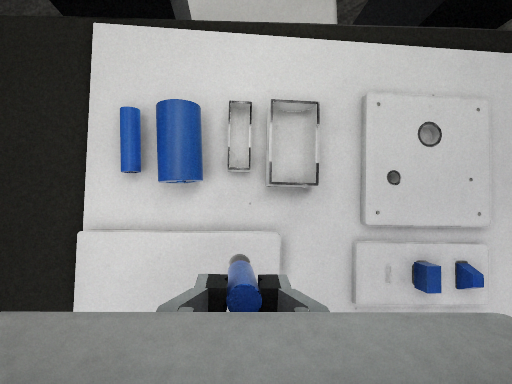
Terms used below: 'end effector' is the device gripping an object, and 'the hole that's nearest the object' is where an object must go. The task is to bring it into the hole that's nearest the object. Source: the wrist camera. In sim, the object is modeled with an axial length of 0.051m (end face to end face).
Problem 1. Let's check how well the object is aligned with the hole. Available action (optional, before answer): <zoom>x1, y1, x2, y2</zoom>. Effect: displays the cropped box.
<zoom>200, 230, 300, 330</zoom>
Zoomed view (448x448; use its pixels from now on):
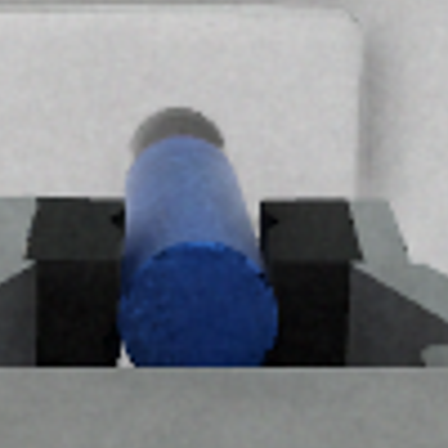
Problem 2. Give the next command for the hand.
Shift the object 0.6 mm right and 4.0 mm down in the image. Then slide it straight in.
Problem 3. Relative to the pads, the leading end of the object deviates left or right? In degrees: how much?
left, 1.3°
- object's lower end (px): (181, 191)
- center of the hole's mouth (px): (177, 157)
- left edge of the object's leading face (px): (123, 192)
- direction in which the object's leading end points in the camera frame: [-0.09, 0.03, 1.00]
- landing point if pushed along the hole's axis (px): (173, 134)
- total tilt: 0.8°
